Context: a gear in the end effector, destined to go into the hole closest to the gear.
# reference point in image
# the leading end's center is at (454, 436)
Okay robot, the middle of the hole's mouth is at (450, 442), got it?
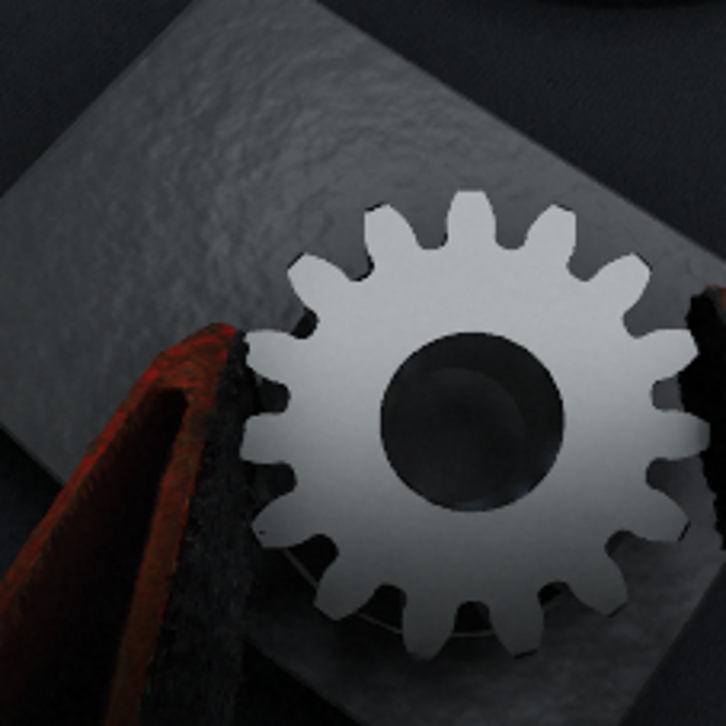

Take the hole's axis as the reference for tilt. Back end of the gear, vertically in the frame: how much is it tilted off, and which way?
6°, down
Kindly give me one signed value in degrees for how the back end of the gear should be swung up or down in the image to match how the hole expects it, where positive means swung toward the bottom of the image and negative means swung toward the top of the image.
-6°
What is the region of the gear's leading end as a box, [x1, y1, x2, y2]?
[263, 251, 646, 622]
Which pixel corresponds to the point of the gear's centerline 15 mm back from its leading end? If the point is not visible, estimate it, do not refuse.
(464, 428)
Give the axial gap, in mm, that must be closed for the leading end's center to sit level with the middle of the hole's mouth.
Unclear from nearly end-on: probably 0 to 12 mm. A side view would settle it.
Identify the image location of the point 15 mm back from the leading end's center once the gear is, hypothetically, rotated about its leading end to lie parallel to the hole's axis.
(463, 411)
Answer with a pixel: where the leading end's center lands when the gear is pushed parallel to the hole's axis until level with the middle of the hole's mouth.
(451, 444)
